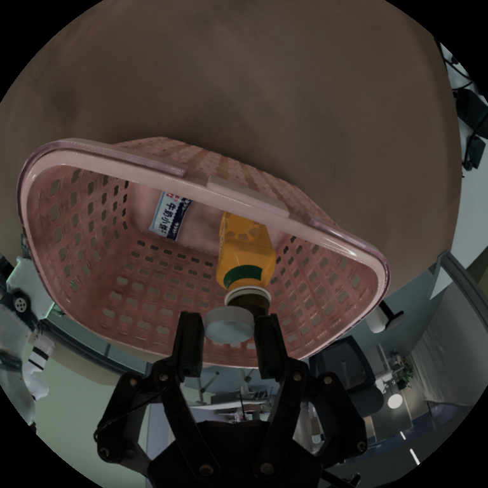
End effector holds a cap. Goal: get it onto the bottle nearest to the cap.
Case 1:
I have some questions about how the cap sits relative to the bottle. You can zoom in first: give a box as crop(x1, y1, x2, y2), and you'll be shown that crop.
crop(150, 240, 300, 390)
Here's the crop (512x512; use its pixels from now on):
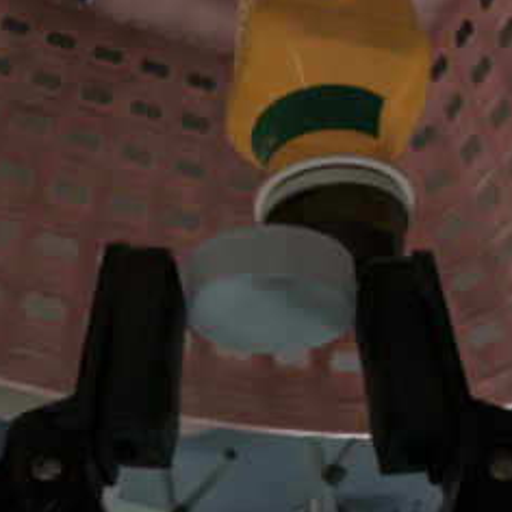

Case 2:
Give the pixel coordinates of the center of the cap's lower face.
[270, 272]

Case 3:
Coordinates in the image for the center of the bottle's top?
[339, 256]

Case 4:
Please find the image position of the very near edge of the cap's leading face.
[263, 223]

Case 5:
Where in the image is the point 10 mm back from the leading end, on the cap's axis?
[270, 309]

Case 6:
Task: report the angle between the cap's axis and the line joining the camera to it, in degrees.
58

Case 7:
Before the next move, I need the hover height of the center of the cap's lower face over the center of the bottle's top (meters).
0.0086

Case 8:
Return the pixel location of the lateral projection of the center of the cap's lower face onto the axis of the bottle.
[341, 286]

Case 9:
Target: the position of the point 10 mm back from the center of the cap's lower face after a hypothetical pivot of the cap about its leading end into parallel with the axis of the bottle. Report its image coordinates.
[270, 309]

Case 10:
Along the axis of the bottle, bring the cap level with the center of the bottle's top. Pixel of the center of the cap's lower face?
[269, 241]

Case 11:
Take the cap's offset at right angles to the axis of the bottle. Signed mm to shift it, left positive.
-16.6 mm

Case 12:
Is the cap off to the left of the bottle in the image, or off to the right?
It's off to the left.

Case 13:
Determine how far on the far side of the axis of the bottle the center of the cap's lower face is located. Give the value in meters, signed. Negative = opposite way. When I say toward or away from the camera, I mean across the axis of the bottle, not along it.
-0.0081

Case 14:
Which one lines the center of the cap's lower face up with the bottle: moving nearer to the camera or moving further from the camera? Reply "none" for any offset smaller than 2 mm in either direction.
Further
